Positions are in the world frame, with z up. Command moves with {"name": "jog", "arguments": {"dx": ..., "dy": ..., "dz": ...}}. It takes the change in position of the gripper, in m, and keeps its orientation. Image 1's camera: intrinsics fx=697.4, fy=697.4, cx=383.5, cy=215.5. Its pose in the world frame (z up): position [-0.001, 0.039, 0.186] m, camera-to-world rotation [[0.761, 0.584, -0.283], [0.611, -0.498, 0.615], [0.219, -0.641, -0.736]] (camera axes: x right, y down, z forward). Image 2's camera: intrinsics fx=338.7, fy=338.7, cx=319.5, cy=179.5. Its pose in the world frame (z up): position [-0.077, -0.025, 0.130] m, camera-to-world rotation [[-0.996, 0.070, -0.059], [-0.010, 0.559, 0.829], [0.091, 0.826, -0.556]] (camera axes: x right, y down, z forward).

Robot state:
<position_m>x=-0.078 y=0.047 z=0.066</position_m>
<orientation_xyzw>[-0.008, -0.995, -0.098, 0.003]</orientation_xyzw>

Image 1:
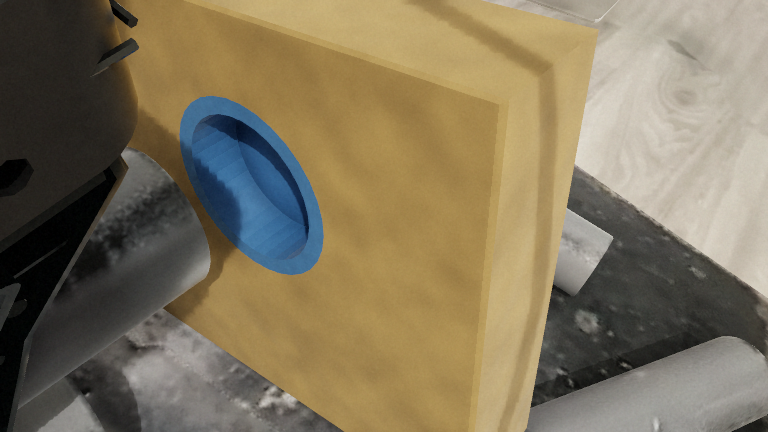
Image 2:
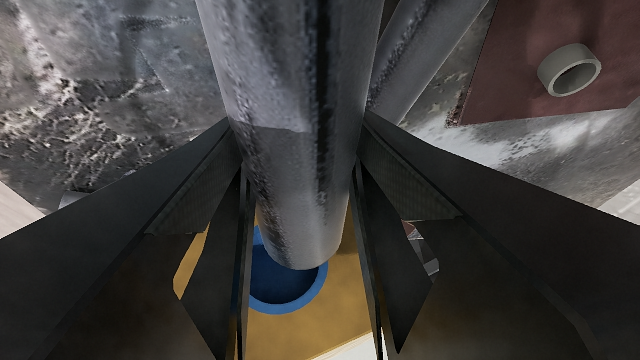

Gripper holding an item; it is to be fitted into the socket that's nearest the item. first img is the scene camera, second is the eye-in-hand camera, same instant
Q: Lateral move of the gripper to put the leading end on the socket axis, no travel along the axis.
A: {"name": "jog", "arguments": {"dx": 0.011, "dy": 0.000, "dz": 0.007}}

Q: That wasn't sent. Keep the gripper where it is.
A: {"name": "jog", "arguments": {"dx": 0.000, "dy": 0.000, "dz": 0.000}}

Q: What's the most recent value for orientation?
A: [-0.008, -0.995, -0.098, 0.003]
